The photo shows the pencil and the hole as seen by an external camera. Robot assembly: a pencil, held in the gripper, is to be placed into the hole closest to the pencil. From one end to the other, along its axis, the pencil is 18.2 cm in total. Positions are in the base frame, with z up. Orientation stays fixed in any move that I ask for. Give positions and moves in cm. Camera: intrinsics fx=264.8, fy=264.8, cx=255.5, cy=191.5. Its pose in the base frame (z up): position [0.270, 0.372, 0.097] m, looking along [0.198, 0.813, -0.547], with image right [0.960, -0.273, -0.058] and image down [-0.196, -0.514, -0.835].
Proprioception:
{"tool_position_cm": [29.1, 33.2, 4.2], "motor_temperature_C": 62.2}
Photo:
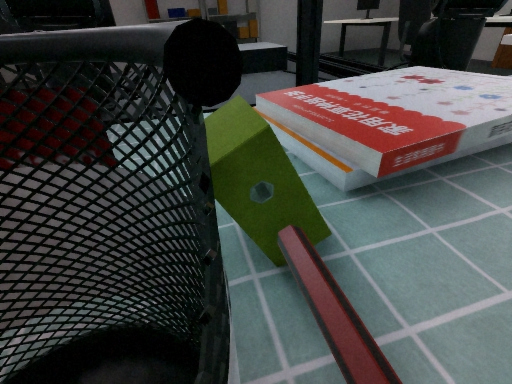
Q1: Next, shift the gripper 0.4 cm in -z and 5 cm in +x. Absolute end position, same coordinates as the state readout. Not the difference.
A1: [34.1, 33.2, 3.8]
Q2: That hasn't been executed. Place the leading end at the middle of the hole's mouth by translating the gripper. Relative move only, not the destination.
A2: [0.0, 2.6, -0.2]
